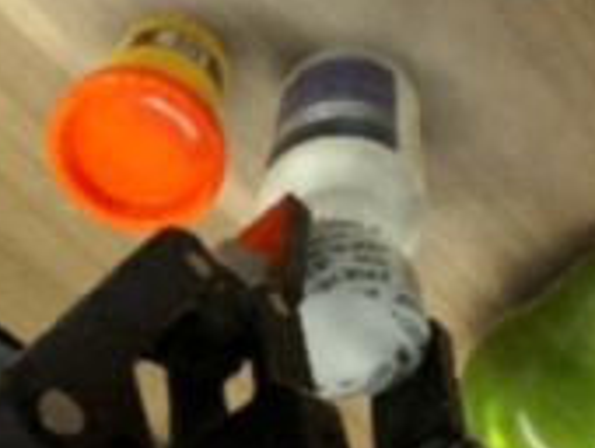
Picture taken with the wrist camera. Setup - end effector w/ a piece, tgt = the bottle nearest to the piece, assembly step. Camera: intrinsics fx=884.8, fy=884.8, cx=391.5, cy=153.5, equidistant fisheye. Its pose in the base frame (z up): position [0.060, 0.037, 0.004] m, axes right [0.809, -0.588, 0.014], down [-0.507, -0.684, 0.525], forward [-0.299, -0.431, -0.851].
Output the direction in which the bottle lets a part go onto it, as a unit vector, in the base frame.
[0.00, 0.00, -1.00]
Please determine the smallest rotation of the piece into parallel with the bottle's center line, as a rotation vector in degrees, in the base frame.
[1, -1, 0]
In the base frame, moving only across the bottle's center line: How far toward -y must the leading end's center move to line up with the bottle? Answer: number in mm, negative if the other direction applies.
4
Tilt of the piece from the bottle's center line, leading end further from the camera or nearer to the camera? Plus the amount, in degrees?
further, 0.8°
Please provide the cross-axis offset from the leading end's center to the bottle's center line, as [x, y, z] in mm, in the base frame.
[-3.4, -3.7, 0.0]
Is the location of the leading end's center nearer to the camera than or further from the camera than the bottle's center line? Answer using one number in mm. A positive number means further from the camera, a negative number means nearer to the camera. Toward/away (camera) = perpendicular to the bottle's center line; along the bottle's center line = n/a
-5
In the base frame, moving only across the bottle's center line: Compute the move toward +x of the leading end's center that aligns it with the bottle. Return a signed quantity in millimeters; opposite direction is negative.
-3
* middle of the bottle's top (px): (338, 266)
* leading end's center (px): (338, 289)
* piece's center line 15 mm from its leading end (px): (336, 332)
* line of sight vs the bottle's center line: 39.0°
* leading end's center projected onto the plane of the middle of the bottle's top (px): (340, 250)
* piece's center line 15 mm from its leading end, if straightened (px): (336, 333)
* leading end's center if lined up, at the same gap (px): (336, 305)
